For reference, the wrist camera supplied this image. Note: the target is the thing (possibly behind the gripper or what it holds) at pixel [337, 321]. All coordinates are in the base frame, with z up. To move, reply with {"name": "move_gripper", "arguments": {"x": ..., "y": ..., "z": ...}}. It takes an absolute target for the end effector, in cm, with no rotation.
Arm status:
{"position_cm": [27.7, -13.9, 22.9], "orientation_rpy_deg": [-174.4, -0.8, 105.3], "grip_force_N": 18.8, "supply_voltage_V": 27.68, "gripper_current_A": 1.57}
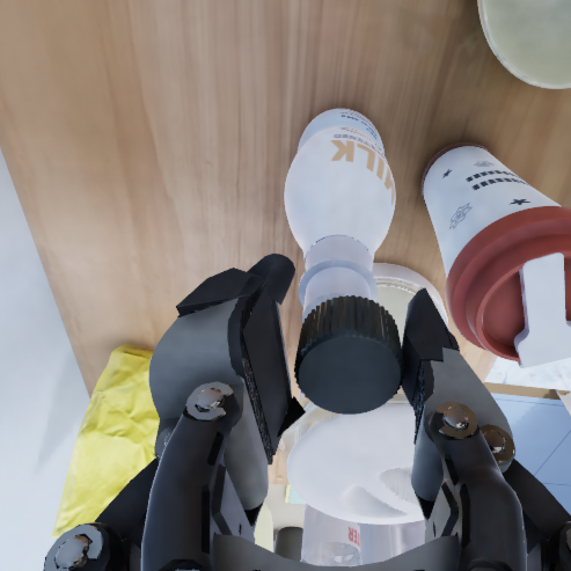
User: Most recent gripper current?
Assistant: 1.57 A
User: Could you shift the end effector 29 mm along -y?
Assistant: {"name": "move_gripper", "arguments": {"x": 27.7, "y": -16.8, "z": 22.9}}
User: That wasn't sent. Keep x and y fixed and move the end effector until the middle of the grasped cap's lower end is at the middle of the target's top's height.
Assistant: {"name": "move_gripper", "arguments": {"x": 27.7, "y": -13.9, "z": 21.1}}
